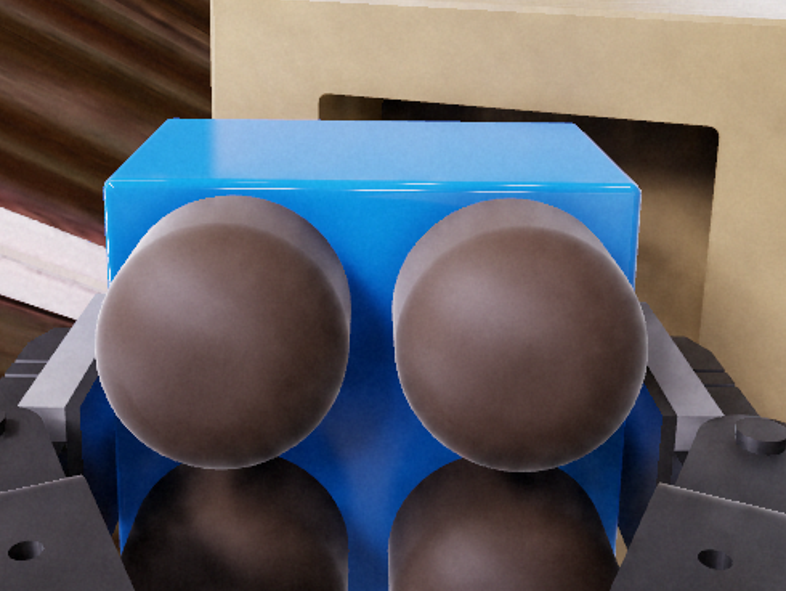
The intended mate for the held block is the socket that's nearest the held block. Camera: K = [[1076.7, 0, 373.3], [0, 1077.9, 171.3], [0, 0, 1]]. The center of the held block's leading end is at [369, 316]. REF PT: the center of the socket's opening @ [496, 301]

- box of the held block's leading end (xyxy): [163, 117, 579, 499]
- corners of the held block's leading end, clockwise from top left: [163, 117], [579, 122], [558, 499], [175, 495]
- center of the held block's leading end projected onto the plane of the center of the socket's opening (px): [399, 288]
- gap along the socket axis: 13.9 mm
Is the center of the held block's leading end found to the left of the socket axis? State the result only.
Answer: yes
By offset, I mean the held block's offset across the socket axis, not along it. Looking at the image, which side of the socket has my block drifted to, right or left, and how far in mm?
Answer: Left, 16.6 mm
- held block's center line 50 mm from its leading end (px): [370, 482]
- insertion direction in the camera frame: [0.35, -0.22, 0.91]
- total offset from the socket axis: 16.6 mm
